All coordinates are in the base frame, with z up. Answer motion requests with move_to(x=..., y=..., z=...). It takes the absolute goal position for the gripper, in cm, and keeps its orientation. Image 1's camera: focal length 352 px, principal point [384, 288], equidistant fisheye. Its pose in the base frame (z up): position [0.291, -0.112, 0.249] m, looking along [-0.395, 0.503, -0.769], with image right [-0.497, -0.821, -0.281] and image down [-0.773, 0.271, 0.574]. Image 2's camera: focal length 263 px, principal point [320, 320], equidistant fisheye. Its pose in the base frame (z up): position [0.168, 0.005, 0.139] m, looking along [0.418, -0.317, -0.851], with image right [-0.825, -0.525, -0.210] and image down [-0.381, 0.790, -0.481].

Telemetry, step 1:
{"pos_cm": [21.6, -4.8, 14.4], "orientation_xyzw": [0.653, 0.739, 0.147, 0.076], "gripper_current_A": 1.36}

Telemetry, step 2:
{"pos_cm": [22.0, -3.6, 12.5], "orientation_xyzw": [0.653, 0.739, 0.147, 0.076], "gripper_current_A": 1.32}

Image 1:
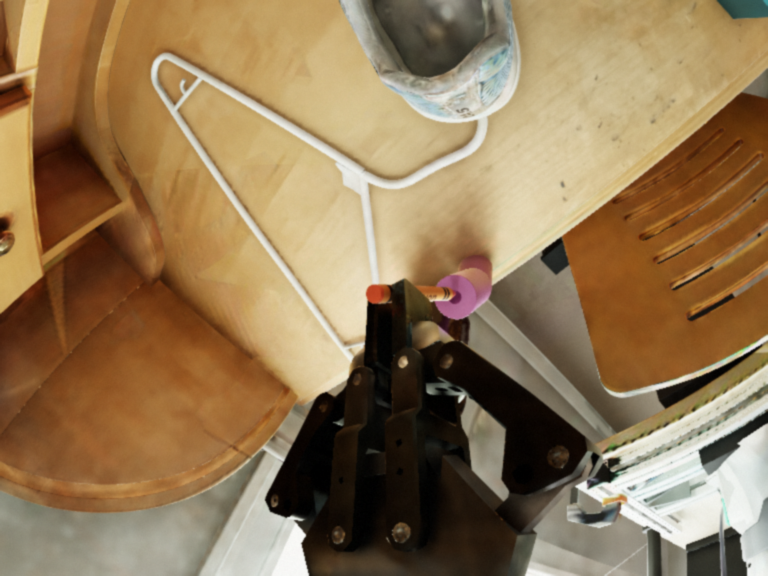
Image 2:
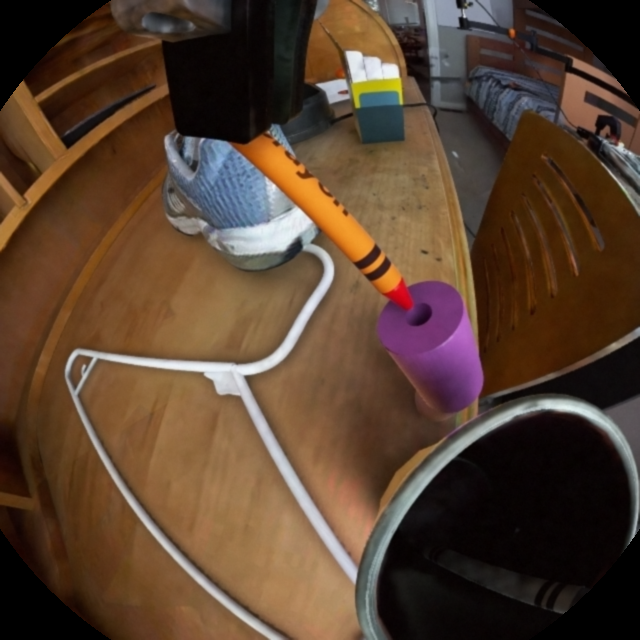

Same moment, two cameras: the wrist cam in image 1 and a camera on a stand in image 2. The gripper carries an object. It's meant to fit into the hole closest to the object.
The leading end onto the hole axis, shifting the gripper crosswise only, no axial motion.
move_to(x=21.8, y=-3.5, z=12.6)
